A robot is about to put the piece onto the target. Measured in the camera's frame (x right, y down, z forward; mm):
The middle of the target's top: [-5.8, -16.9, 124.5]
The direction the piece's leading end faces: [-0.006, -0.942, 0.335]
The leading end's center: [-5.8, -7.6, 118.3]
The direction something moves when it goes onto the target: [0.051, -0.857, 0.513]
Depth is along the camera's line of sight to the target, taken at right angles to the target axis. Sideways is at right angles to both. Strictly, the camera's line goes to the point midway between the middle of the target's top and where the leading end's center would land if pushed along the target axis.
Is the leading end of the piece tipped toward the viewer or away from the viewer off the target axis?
toward
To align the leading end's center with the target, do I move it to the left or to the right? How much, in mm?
1 mm left
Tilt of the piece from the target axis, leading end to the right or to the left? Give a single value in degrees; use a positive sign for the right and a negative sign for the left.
-4
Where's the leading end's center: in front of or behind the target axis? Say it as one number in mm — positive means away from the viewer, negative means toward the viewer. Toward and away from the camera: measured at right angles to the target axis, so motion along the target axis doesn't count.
-1
